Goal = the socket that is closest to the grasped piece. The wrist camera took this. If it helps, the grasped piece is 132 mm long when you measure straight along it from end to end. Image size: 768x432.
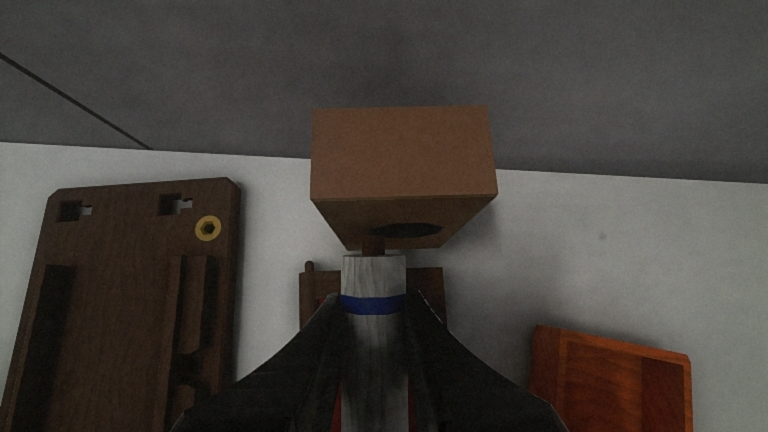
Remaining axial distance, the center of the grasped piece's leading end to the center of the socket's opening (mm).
1 mm
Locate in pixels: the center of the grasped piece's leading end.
[373, 234]
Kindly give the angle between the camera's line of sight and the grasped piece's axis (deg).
89
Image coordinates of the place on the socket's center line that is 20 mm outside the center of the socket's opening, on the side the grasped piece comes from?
[408, 282]
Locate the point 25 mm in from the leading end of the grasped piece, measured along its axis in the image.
[373, 299]
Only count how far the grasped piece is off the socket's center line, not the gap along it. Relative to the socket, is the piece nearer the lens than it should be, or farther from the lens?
Nearer
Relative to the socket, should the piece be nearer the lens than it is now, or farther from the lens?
Farther
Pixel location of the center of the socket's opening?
[406, 231]
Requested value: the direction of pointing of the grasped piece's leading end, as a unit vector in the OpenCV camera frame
[-0.01, -1.00, 0.08]
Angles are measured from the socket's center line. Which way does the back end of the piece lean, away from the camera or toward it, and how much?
Away from the camera, 10 degrees.
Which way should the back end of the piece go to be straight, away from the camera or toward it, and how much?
Toward the camera, 10 degrees.
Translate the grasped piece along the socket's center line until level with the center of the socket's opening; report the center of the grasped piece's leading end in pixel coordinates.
[373, 230]
